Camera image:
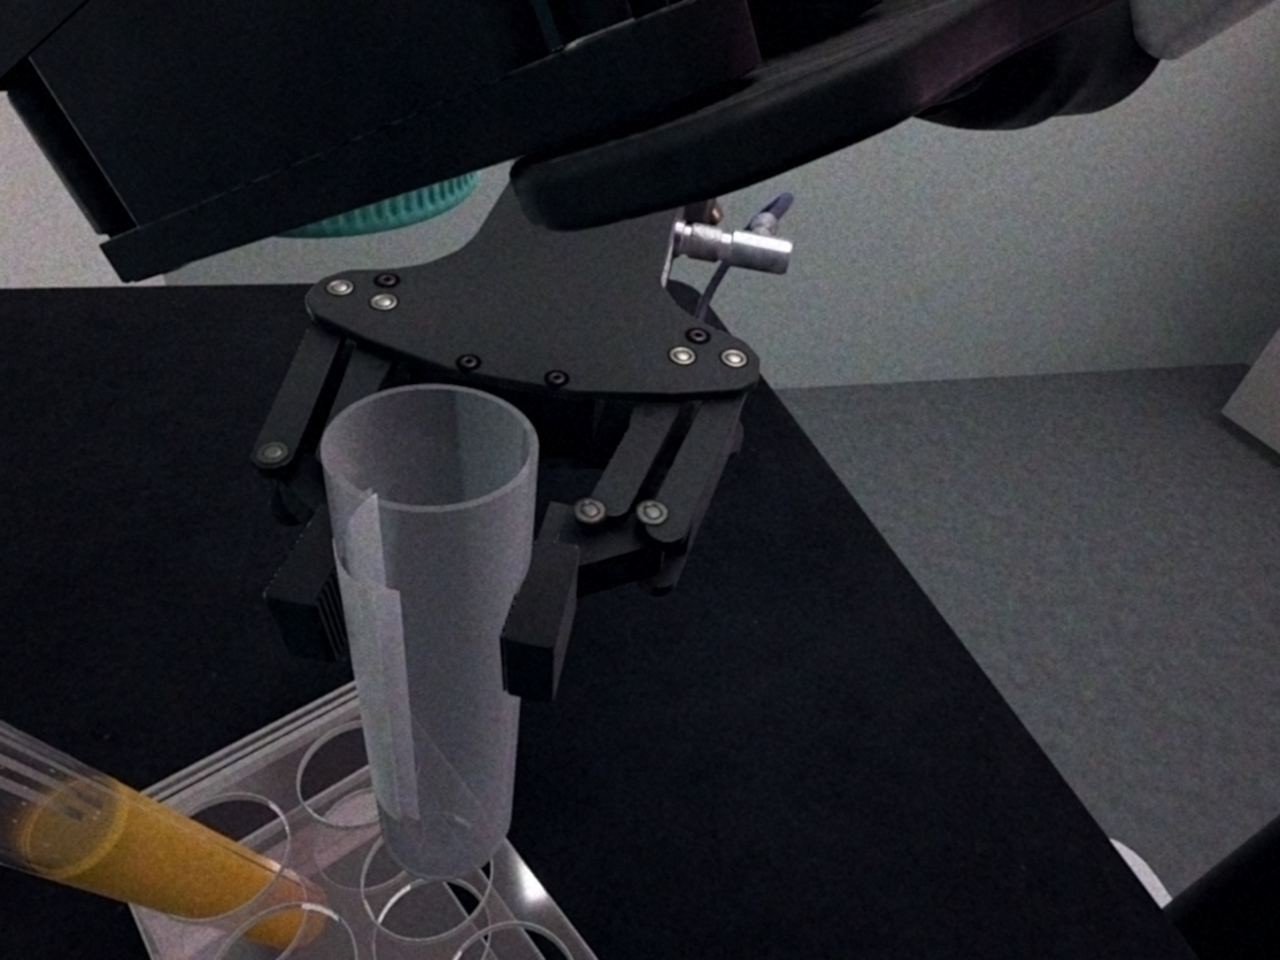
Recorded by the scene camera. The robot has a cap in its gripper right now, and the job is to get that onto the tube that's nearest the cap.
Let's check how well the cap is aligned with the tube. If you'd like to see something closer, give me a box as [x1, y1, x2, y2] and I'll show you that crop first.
[30, 20, 690, 680]
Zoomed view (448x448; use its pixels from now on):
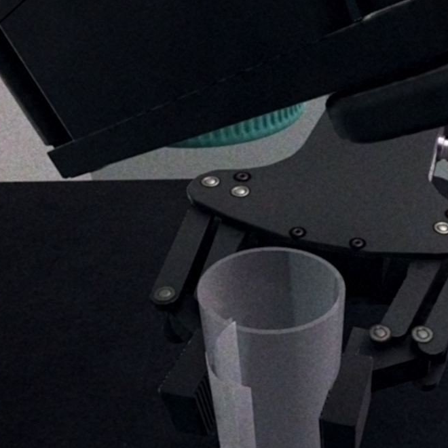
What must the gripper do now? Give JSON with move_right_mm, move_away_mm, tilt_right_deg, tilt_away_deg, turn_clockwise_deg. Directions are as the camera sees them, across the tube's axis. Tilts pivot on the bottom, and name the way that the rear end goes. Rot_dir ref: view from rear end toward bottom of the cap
{"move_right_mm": 9.8, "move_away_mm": -10.2, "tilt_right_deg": 4, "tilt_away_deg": 2, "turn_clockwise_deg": 0}
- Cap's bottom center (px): (203, 104)
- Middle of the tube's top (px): (273, 285)
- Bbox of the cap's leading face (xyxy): [90, 70, 305, 149]
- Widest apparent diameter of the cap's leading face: 216 px
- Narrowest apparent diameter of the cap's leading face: 79 px
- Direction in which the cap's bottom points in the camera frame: [-0.07, 0.75, 0.66]
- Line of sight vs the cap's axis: 69 degrees
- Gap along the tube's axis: 31 mm
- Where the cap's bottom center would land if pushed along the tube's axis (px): (220, 259)
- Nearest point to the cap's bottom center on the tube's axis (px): (267, 129)
